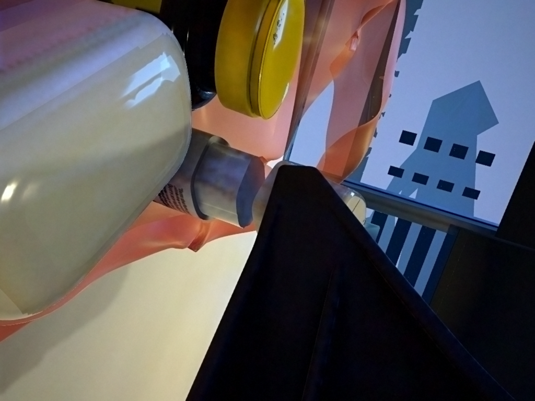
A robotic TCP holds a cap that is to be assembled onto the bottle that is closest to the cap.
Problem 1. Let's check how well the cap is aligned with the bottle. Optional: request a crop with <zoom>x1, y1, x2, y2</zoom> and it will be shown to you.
<zoom>180, 140, 340, 300</zoom>
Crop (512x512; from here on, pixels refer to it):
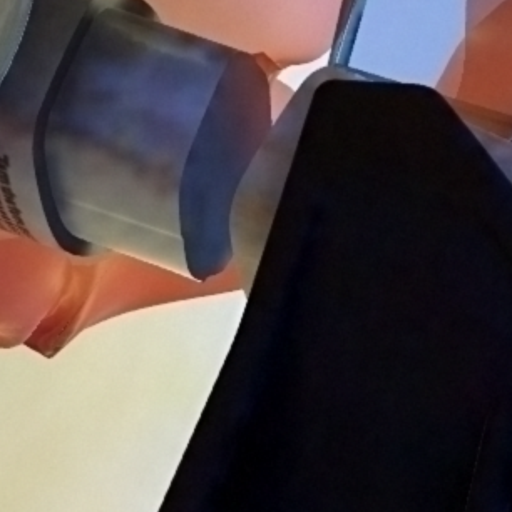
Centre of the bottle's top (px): (229,174)
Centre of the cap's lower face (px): (330,213)
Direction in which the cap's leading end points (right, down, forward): [-0.80, -0.39, 0.46]
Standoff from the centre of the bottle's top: 13 mm
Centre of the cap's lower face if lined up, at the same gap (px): (329,208)
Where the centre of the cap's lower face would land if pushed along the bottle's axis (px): (231,180)

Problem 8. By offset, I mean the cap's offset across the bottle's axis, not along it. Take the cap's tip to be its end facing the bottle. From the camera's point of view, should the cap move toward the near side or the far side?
Toward the near side.

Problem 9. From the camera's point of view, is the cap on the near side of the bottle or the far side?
The far side.

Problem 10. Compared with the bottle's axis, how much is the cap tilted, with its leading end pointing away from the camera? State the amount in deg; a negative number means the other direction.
+17
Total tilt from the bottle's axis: 18 degrees
